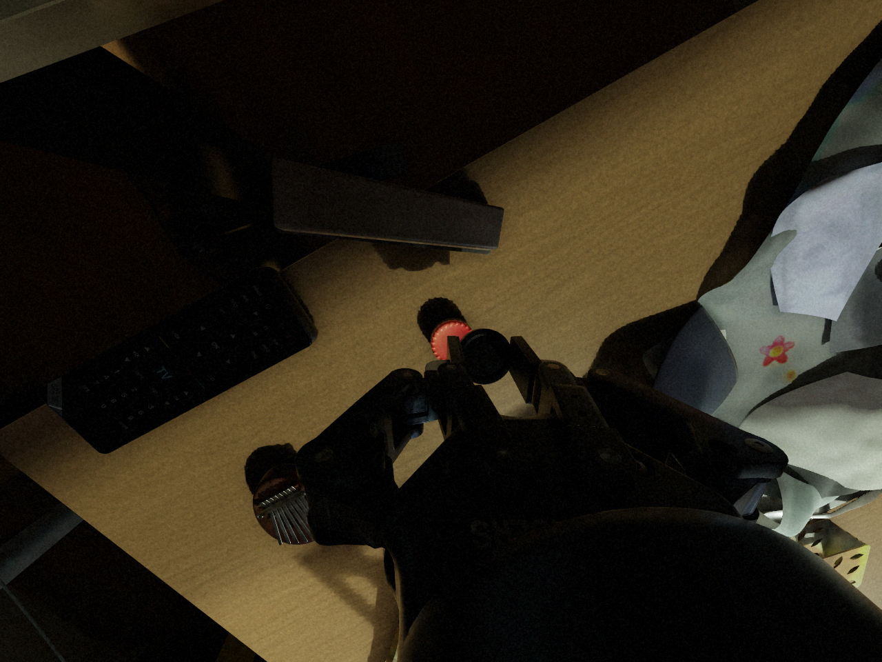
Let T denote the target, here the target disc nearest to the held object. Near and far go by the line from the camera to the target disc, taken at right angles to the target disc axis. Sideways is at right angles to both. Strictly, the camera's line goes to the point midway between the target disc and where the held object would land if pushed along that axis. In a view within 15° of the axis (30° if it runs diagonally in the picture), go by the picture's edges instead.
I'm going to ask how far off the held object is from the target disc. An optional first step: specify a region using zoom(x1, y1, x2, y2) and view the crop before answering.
zoom(400, 270, 560, 430)
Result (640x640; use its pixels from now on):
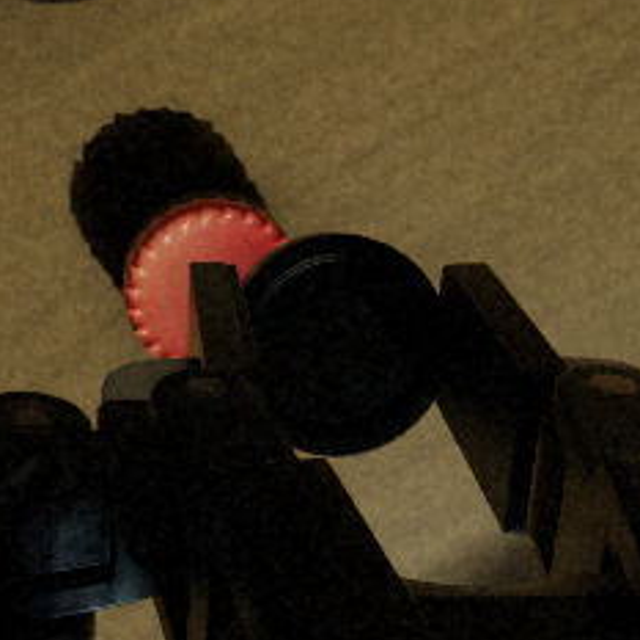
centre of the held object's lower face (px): x=331, y=339
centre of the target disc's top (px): x=215, y=293
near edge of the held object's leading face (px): x=279, y=245
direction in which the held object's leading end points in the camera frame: [-0.04, -0.06, 1.00]
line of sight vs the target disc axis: 21°
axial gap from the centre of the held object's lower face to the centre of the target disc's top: 34.2 mm
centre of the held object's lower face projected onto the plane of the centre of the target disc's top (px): x=284, y=268

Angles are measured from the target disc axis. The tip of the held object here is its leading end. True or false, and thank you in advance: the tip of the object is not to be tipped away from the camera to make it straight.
True

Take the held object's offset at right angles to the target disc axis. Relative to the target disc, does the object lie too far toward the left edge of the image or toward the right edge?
It lies too far toward the right edge.

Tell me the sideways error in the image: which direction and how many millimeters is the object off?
Right, 12.7 mm
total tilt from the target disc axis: 13°
